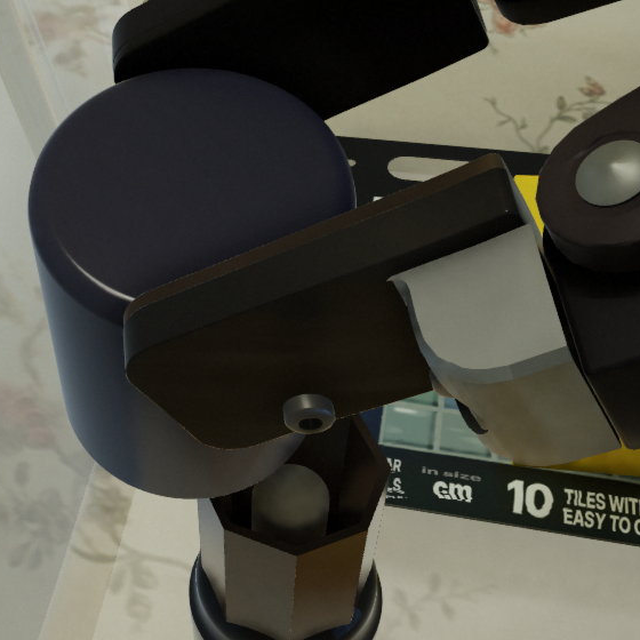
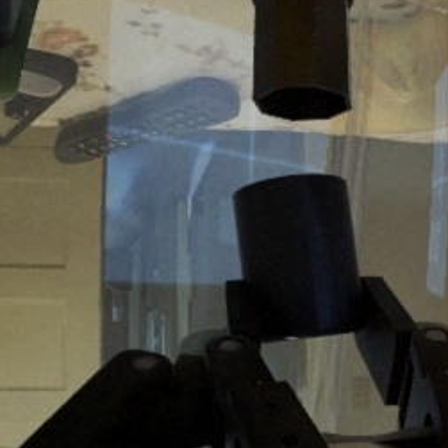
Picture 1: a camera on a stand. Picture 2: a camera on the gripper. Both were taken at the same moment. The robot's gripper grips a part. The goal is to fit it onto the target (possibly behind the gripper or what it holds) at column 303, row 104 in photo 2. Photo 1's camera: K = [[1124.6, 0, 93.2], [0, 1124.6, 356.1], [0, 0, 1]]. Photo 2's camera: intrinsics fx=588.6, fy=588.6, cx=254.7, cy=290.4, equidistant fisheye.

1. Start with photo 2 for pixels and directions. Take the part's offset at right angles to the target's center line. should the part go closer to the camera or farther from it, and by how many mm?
closer to the camera, 14.1 mm
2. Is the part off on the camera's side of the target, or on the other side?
the other side
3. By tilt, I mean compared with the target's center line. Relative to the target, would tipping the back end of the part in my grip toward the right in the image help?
No
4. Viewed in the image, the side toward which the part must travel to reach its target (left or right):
Right
